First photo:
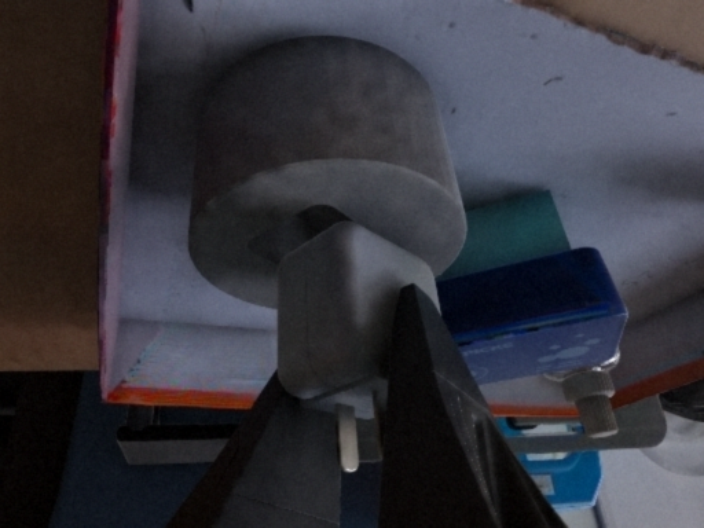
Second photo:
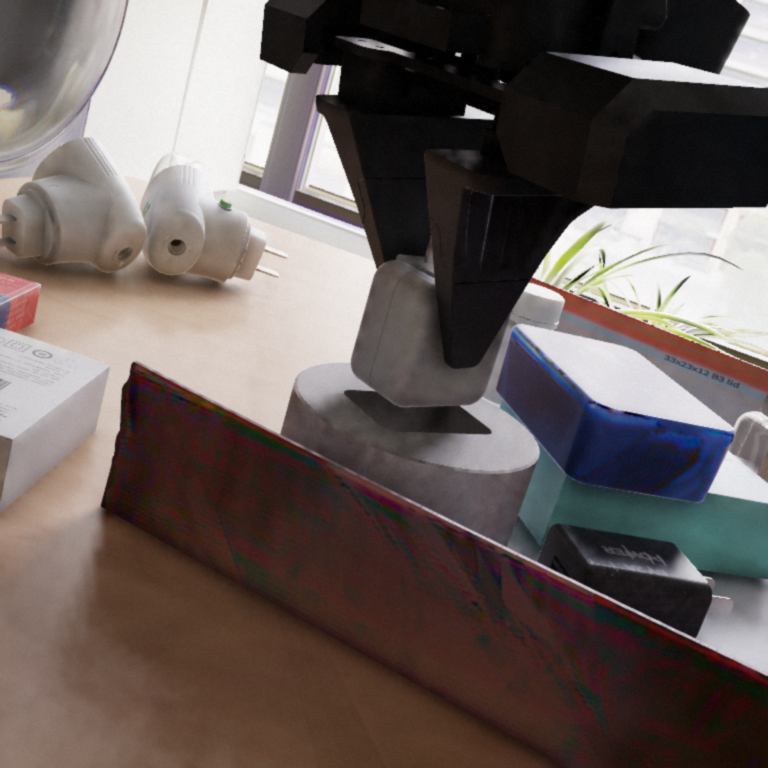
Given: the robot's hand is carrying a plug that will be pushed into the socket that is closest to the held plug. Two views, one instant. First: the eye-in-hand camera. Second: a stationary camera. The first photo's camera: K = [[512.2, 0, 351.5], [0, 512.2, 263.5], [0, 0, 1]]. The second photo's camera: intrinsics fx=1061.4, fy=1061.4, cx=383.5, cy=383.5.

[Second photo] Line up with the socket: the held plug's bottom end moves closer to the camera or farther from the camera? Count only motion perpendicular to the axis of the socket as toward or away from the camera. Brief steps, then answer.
The second photo: leading end at (413, 392), socket at (418, 412)
The first photo: leading end at (356, 256), socket at (330, 254)
Let g be the gap along the axis, d the offset away from the second photo's camera, and s the offset to the right in the second photo
s ≈ -3.3 mm
In the second photo it looks 5.6 mm out along the axis: 0.95 g + 0.32 d = 5.6
In the first photo it looks 7.6 mm across the axis (right is positive): 1.0 d - 0.04 s = 7.6
Solving: g = 3.4 mm, d = 7.5 mm
So: closer
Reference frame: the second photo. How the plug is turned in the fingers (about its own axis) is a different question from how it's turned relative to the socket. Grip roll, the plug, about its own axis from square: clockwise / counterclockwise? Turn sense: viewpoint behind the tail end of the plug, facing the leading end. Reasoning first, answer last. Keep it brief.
Across its leading end, its midline runs from (390, 376) to (438, 409)
Square in the fingers, that would run from (394, 376) to (434, 409)
So it's rolled about 8° counterclockwise
So: counterclockwise
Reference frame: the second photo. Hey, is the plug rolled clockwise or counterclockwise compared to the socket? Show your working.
Across its leading end, its midline runs from (390, 376) to (438, 409)
Matched to the socket, that would run from (394, 376) to (434, 409)
So it's rolled about 7° counterclockwise
So: counterclockwise
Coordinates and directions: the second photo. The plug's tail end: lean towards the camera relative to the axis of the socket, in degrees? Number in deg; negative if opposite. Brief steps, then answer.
If it were straight, the plug would be seen about 72° from end-on
It's seen about 71° from end-on
Its tail end leans 72 - 71 = 1° closer to the camera, so its leading end points farther from the camera
So: +1
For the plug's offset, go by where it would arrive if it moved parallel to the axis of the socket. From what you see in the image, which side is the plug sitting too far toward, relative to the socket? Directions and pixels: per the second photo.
The left
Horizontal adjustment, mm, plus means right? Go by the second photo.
3.3 mm
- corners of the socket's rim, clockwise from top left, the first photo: (240, 245), (323, 199), (411, 262), (335, 294)
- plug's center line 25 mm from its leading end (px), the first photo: (364, 335)
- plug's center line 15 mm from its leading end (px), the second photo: (426, 350)
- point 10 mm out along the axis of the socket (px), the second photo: (427, 383)
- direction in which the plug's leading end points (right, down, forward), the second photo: [-0.27, 0.91, 0.32]
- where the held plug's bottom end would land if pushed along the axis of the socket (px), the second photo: (410, 402)
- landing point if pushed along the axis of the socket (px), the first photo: (355, 246)
